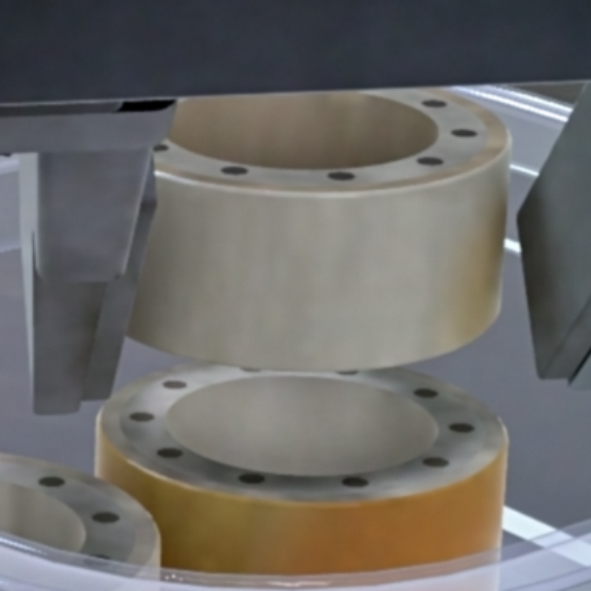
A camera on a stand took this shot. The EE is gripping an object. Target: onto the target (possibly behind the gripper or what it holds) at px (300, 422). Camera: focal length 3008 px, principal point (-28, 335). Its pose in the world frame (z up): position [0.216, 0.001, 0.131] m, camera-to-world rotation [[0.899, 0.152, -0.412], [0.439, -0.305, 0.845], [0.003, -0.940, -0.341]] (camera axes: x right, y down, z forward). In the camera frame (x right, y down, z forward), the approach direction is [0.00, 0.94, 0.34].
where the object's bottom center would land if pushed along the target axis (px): (285, 417)
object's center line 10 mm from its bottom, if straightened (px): (294, 201)
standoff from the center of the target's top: 12.8 mm
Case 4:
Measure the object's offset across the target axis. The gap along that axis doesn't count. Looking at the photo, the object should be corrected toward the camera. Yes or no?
Yes
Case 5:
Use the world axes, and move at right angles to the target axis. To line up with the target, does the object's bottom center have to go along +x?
yes
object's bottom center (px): (290, 297)
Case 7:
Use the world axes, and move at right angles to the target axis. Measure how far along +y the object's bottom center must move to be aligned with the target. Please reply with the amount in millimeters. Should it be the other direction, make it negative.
-0.5
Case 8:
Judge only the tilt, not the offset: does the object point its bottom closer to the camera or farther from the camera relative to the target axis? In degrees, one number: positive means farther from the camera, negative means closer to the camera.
+1
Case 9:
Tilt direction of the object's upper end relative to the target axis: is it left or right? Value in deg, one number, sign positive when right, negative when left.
0
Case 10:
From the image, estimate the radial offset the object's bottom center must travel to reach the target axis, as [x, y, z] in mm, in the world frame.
[1.8, -0.5, 0.0]
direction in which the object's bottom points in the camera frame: [0.00, 0.93, 0.36]
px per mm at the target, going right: 10.0
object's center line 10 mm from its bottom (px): (294, 201)
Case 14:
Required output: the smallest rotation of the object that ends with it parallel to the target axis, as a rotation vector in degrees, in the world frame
[-1, 0, 0]
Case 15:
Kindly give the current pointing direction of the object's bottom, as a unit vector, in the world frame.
[-0.01, 0.02, -1.00]
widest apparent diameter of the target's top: 414 px
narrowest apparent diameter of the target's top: 149 px
